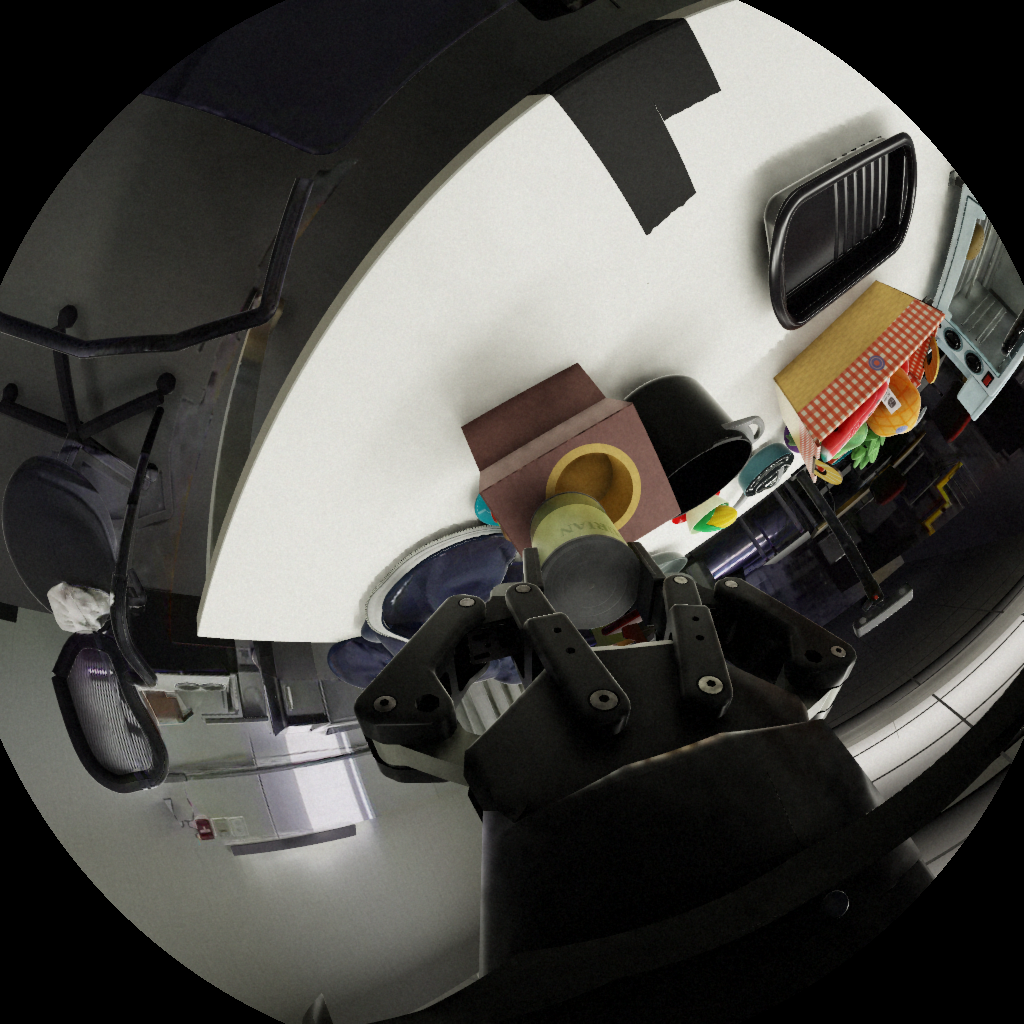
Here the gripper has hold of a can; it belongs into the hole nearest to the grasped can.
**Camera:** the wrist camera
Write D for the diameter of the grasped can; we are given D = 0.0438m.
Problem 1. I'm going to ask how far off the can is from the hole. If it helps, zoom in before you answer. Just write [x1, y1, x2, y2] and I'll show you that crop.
[460, 390, 690, 620]
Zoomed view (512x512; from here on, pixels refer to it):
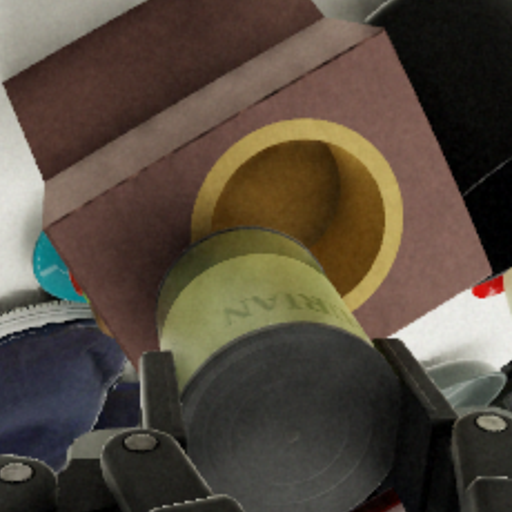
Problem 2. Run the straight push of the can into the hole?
Not yet. Tilt the can's tail end 3 degrees right, pivoting on its leading end. Shift the can 14.5 mm right and 19.1 mm up in the image. Then push it straight in.
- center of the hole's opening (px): [300, 229]
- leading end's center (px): [243, 310]
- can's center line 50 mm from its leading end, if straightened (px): [295, 407]
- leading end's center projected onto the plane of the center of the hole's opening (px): [239, 303]
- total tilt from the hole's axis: 3 degrees
